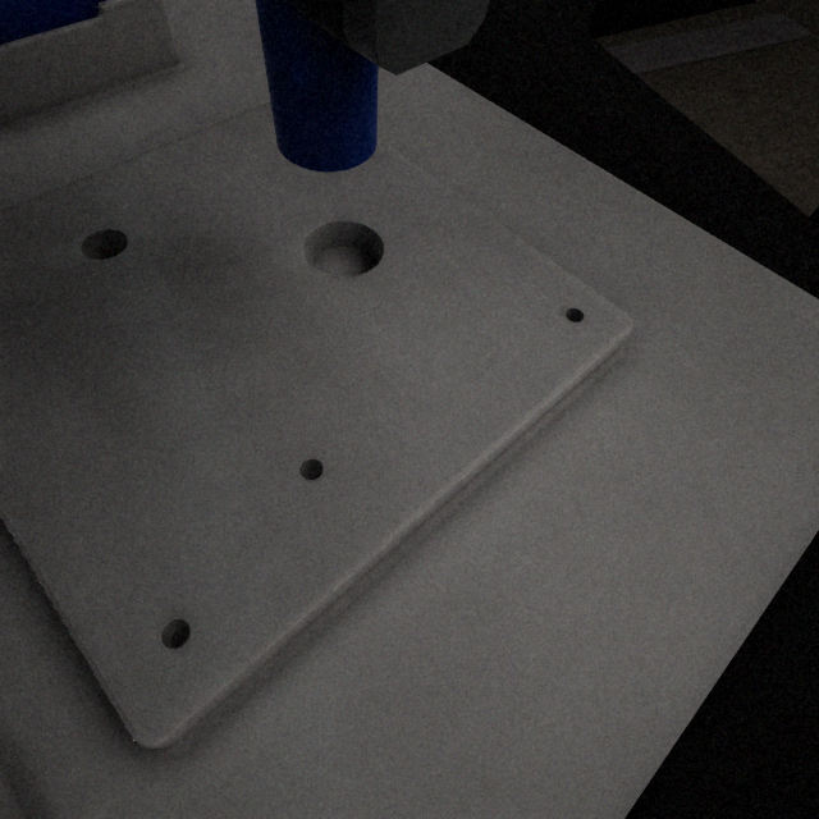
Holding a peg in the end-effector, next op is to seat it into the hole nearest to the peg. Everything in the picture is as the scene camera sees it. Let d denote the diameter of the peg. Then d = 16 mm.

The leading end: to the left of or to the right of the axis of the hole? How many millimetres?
left, 1.7 mm

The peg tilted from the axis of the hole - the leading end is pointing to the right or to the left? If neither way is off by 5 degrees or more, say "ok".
ok

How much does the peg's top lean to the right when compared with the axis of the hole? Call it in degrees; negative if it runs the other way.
0

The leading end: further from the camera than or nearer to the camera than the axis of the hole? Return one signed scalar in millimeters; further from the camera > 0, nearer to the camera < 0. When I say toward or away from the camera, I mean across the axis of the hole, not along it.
-8.3
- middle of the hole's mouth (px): (343, 247)
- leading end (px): (327, 143)
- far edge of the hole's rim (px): (341, 220)
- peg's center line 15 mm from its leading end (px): (320, 42)
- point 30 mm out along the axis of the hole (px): (335, 109)
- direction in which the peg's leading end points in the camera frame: [-0.06, 0.52, 0.85]

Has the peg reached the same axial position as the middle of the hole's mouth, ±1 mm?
no
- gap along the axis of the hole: 29.3 mm
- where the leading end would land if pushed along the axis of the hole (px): (337, 275)
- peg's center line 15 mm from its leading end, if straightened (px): (320, 41)
